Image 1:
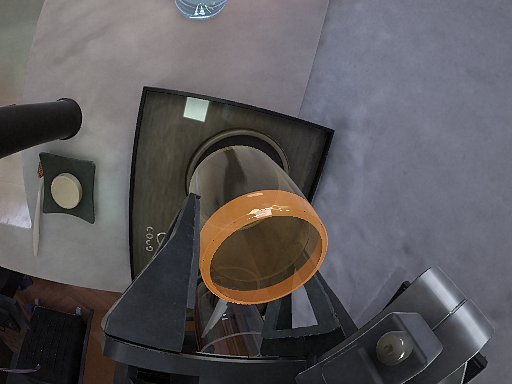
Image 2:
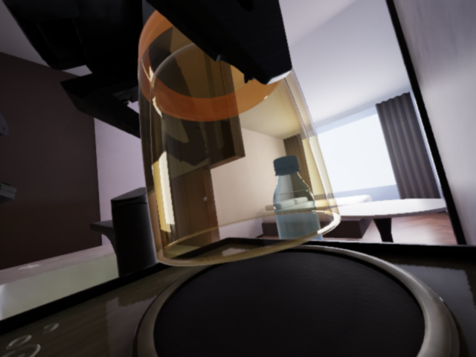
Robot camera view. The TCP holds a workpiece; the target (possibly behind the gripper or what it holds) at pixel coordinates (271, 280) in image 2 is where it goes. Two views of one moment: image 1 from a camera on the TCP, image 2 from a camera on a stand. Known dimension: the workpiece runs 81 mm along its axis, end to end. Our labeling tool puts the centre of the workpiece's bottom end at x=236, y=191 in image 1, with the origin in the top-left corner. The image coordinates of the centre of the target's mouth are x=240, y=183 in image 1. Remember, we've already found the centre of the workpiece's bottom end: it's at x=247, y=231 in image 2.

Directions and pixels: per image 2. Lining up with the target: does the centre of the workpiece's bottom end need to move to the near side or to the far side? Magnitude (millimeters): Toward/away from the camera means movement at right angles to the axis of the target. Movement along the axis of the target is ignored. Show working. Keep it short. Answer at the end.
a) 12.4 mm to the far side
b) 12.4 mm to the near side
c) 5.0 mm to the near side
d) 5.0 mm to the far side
Image 2: leading end at x=247, y=231, target at x=271, y=280
Image 1: leading end at x=236, y=191, target at x=240, y=183
Let g be the gap along the axis, d the offset away from image 2's camera, and s the offset to the right in image 2
s ≈ -6.2 mm
In image 2 it looks 18.9 mm out along the axis: 0.91 g + 0.41 d + 0.02 s = 18.9
In image 1 it looks 3.5 mm out along the axis: 0.45 g - 0.89 d + 0.08 s = 3.5
Solving: g = 18.7 mm, d = 5.0 mm
Final answer: c

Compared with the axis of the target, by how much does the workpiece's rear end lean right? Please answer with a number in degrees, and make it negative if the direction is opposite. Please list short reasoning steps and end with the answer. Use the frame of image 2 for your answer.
Leading end at x=247, y=231
50 mm back along its center line: x=224, y=122
If it were straight, that would be at x=229, y=121
The difference has a component of 5.8 px left
At about 2.16 px/mm, that's 5.8 / 2.16 = 2.7 mm
Its rear end leans asin(2.7 / 50) = 3° that way, so its leading end points right
Final answer: -3
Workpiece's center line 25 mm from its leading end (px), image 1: x=243, y=207
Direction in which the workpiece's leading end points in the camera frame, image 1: [-0.26, -0.43, 0.86]
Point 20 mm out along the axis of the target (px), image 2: x=262, y=227
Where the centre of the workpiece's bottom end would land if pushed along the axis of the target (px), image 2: x=254, y=276
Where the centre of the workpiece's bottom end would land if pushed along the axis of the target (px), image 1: x=231, y=182

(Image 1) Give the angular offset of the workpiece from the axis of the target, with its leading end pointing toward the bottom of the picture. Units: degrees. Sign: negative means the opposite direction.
-1

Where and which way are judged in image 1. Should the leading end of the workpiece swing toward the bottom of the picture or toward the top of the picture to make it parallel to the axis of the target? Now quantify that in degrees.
1° down
